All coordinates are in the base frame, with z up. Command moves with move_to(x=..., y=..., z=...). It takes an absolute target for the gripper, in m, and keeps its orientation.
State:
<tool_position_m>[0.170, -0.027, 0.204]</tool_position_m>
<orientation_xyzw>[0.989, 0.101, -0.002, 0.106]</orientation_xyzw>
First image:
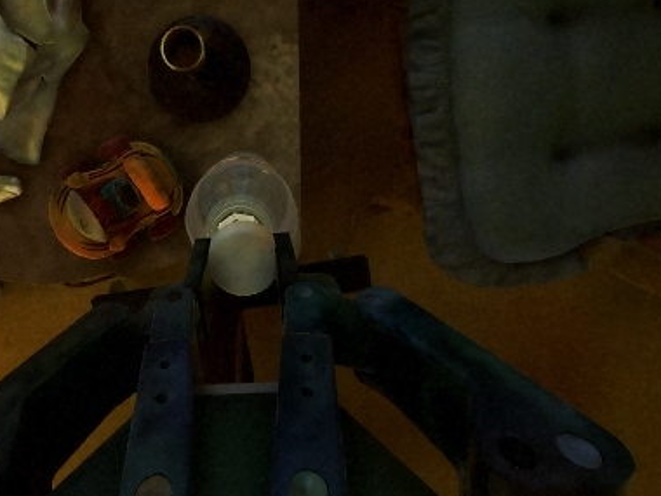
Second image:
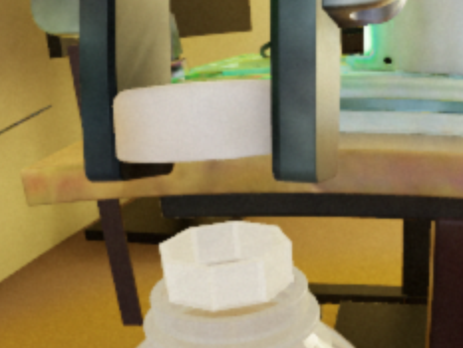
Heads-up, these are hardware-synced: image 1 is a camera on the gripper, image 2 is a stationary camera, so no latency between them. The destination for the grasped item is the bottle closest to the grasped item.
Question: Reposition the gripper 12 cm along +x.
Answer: move_to(x=0.290, y=-0.027, z=0.204)
